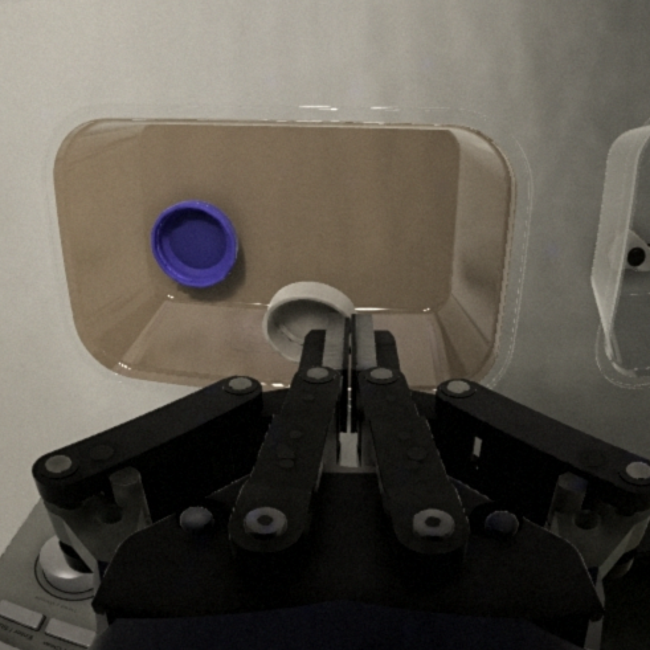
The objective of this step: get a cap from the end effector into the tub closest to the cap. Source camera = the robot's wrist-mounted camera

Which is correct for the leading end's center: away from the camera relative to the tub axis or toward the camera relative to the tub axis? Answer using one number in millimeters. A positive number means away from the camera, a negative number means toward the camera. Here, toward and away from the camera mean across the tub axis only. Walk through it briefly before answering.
Leading end at [313, 317], tub at [269, 272]
Gap along the axis ≈ 6.8 mm
Pushed straight in, it lands at [315, 308]
Its miss has a component of 19.5 px away from the camera
Scale that way ≈ 2.58 px/mm
Offset = 19.5 / 2.58 = 7.6 mm
Answer: +7.6

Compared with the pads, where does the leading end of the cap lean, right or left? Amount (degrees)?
5° right

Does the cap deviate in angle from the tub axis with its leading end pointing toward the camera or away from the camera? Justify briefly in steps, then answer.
If it were straight, the cap would be seen about 29° from end-on
It's seen about 41° from end-on
Its rear end leans 41 - 29 = 12° away from the camera, so its leading end points toward the camera
Answer: toward
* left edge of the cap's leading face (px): [270, 303]
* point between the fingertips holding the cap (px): [350, 341]
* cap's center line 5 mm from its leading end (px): [310, 326]
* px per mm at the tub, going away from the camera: 2.6
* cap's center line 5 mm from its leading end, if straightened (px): [311, 324]
